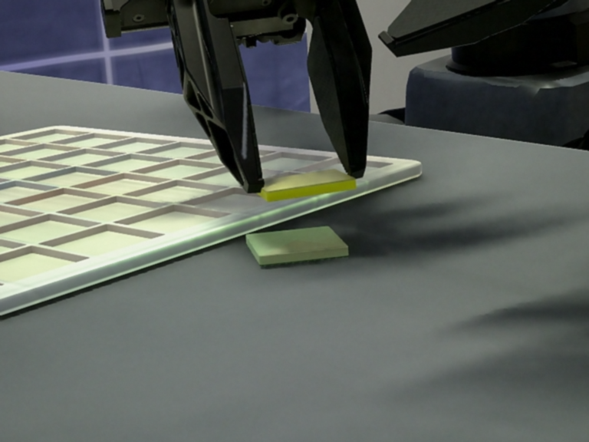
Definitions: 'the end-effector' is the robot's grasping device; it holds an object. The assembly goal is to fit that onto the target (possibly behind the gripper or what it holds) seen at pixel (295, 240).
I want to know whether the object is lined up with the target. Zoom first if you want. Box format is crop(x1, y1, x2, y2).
crop(200, 70, 410, 280)
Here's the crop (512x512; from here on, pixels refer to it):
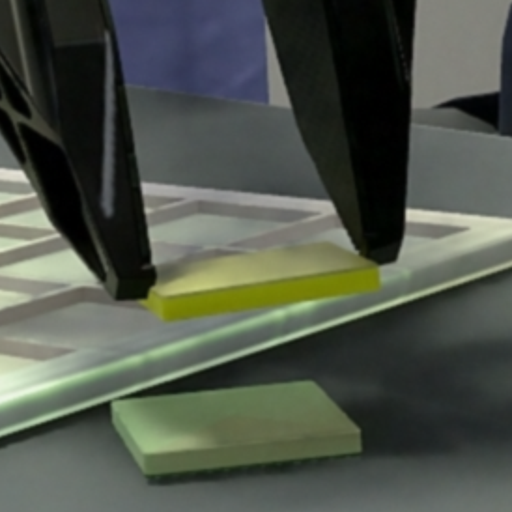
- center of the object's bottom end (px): [252, 292]
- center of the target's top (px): [232, 415]
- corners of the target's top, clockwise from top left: [108, 400], [314, 379], [363, 430], [143, 453]
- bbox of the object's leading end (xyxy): [128, 265, 382, 322]
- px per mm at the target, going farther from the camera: 2.1
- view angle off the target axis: 75°
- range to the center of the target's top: 35.4 cm
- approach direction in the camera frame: [0.06, 0.97, 0.24]
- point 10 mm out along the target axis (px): [227, 336]
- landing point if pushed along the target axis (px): [258, 411]
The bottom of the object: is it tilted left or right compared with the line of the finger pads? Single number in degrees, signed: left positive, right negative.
0
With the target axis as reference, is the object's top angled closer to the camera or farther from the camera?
farther
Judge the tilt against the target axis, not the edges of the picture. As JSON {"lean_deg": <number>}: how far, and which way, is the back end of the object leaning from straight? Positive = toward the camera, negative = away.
{"lean_deg": -4}
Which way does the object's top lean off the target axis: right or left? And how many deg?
4° left
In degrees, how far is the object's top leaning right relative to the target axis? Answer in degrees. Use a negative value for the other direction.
-4
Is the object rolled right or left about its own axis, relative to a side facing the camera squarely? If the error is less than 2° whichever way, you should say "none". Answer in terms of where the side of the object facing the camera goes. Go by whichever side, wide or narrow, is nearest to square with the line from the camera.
right
